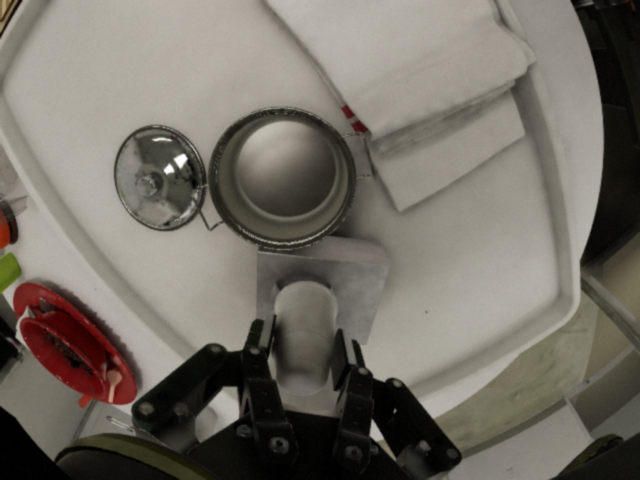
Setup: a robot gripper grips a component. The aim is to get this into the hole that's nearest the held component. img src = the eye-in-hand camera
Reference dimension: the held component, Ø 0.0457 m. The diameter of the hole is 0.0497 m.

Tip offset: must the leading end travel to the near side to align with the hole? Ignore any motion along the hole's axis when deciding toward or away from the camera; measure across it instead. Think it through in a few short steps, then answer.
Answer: Leading end at (306, 307), hole at (302, 298)
Gap along the axis ≈ 16.5 mm
Pushed straight in, it lands at (306, 294)
Its miss has a component of 4.7 px to the near side
Scale that way ≈ 1.02 px/mm
Offset = 4.7 / 1.02 = 4.6 mm
Final answer: no

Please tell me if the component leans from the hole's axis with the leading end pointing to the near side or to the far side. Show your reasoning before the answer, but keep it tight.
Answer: Leading end at (306, 307)
50 mm back along its center line: (303, 356)
If it were straight, that would be at (303, 360)
The difference has a component of 3.5 px to the near side
At about 1.08 px/mm, that's 3.5 / 1.08 = 3.2 mm
Its tail end leans asin(3.2 / 50) = 4° that way, so its leading end points to the far side
Final answer: far side

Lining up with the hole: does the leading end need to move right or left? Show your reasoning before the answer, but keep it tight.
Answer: Leading end at (306, 307), hole at (302, 298)
Gap along the axis ≈ 16.5 mm
Pushed straight in, it lands at (306, 294)
Its miss has a component of 4.0 px right
Scale that way ≈ 1.29 px/mm
Offset = 4.0 / 1.29 = 3.1 mm
Final answer: left
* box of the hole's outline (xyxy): [270, 271, 334, 321]
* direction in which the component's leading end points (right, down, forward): [-0.01, -0.38, 0.92]
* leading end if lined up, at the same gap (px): (301, 312)
